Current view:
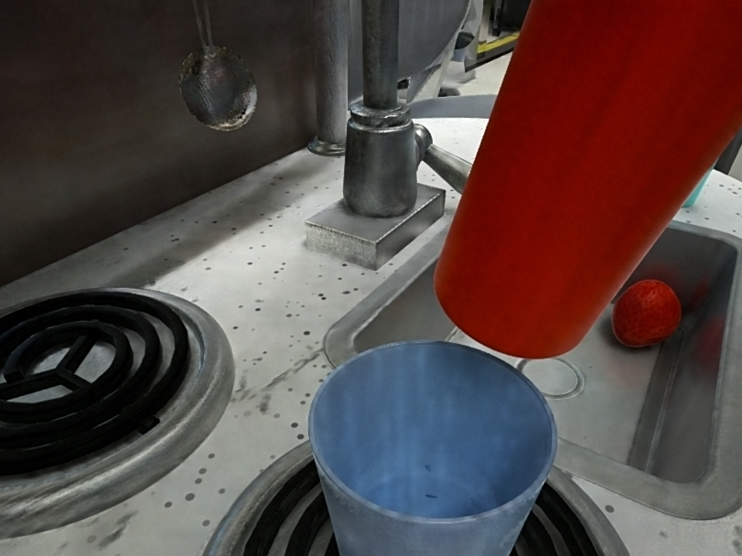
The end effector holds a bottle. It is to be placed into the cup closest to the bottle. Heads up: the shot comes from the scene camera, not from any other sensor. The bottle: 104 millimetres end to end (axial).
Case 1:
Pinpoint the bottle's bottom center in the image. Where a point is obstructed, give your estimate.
(508, 301)

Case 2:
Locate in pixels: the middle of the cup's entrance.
(431, 415)

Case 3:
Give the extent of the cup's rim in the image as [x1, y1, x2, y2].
[315, 342, 550, 518]

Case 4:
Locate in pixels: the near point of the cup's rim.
(409, 516)

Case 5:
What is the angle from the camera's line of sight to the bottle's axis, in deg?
52°

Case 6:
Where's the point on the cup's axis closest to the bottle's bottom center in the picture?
(437, 361)

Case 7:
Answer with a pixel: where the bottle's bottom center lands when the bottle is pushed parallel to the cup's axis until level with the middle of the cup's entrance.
(497, 352)

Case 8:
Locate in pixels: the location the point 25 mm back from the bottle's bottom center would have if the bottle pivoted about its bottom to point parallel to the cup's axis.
(531, 184)

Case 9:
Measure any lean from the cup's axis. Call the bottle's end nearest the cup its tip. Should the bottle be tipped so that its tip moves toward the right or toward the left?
Its tip should move toward the right.

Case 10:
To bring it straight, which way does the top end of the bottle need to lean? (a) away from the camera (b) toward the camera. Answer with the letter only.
a

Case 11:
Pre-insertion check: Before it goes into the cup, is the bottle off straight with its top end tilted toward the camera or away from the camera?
Its top end is tilted 7° toward the camera.

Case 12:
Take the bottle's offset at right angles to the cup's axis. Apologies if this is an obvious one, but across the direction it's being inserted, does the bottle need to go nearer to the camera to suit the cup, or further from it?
nearer

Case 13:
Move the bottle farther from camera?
No

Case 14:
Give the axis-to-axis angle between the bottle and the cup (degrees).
14°
